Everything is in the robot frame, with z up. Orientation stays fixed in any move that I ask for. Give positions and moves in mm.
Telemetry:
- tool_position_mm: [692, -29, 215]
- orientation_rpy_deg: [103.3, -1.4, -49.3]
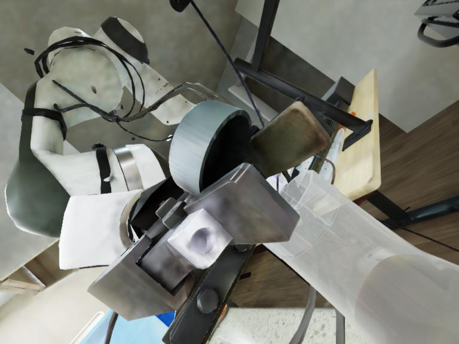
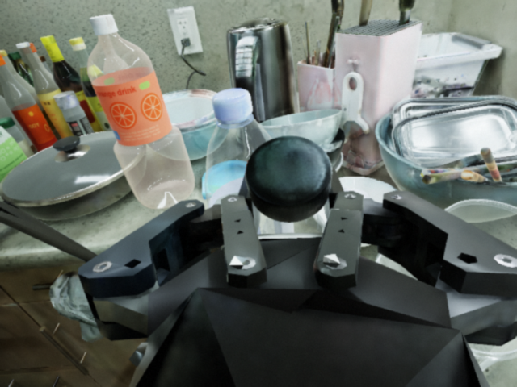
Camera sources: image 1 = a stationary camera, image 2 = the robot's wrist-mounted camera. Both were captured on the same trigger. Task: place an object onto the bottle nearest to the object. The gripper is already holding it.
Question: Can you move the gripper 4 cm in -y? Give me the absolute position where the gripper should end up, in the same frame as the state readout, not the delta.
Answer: [692, -69, 215]

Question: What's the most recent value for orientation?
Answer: [103.3, -1.4, -49.3]

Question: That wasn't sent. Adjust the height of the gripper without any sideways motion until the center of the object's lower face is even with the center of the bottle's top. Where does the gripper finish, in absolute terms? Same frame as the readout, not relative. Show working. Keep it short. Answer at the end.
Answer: Now at [692, -29, 215]
Move by [0, 0, -28]
x: 692 + 0 = 692
y: -29 + 0 = -29
z: 215 - 28 = 187
Final answer: [692, -29, 187]
